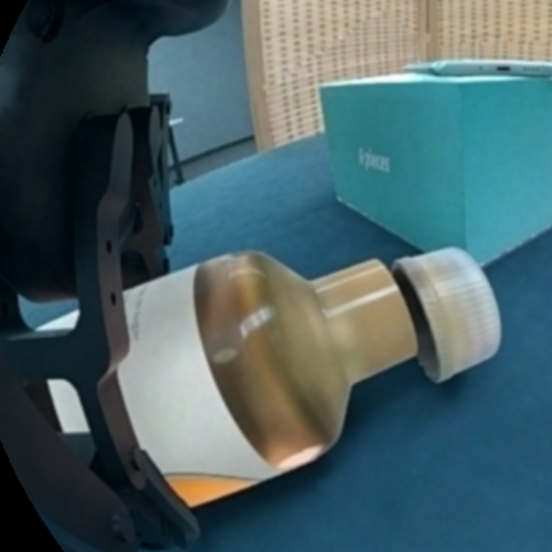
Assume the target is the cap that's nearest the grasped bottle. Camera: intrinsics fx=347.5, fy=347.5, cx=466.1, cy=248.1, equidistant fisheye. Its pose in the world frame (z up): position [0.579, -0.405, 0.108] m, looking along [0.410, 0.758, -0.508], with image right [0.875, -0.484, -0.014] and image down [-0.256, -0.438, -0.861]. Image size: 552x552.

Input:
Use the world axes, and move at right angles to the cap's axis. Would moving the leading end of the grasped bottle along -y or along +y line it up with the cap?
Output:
-y
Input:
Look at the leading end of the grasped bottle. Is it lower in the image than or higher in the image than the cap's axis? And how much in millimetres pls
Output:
7 mm higher
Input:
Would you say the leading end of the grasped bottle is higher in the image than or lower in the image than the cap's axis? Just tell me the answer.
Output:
higher
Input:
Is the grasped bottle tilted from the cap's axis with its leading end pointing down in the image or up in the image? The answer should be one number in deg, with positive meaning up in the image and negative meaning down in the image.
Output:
4
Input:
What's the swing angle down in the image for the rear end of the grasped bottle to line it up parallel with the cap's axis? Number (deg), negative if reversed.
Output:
-4
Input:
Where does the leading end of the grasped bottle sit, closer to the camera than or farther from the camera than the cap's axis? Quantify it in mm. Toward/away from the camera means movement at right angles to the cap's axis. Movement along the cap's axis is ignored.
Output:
Hard to tell from this view: probably between 5 mm closer and 5 mm farther. A closer look or another angle would help.
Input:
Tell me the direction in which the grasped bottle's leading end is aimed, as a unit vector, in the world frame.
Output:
[0.99, 0.11, 0.01]
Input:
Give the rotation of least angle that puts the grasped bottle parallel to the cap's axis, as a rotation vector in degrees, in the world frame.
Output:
[0, 0, -6]
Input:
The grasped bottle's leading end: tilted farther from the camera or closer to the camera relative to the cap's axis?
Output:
farther
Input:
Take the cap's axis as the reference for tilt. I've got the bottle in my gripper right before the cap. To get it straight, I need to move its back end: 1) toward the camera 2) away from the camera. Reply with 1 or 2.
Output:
2
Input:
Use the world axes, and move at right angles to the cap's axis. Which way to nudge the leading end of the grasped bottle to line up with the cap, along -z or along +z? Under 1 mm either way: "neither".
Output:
-z
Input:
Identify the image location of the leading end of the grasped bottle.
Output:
[391, 308]
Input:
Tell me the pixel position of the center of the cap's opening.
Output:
[413, 322]
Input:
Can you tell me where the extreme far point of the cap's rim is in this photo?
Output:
[402, 324]
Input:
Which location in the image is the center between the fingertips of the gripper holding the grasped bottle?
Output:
[161, 437]
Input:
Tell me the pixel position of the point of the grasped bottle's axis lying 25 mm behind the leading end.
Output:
[320, 337]
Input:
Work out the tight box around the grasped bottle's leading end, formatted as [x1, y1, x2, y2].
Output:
[370, 258, 417, 356]
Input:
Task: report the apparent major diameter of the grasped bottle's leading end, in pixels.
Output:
105
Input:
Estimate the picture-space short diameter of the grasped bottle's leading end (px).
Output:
25
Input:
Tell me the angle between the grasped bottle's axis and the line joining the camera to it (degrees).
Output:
76
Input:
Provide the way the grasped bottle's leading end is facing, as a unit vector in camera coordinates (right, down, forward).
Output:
[0.82, -0.31, 0.49]
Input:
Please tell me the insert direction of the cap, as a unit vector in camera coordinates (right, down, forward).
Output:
[0.88, -0.26, 0.41]
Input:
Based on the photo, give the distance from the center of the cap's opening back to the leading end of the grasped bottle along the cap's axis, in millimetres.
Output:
5
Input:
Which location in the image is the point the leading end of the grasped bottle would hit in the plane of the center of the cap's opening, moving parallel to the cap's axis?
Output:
[404, 304]
